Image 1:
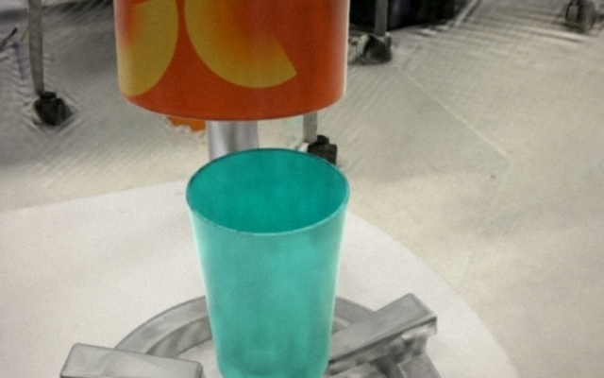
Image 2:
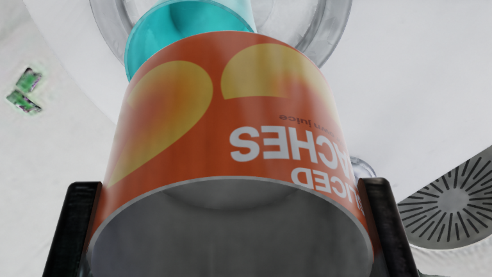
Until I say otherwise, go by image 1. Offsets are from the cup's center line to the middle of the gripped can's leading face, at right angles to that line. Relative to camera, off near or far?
Far
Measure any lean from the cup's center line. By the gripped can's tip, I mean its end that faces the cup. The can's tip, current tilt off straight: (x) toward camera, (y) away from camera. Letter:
x
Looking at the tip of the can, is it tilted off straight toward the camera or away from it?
Toward
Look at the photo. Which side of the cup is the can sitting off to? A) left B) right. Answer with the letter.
A
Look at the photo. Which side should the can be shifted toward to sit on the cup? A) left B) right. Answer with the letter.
B
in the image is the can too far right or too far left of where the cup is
too far left
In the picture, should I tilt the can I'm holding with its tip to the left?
No
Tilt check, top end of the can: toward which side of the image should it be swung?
Left
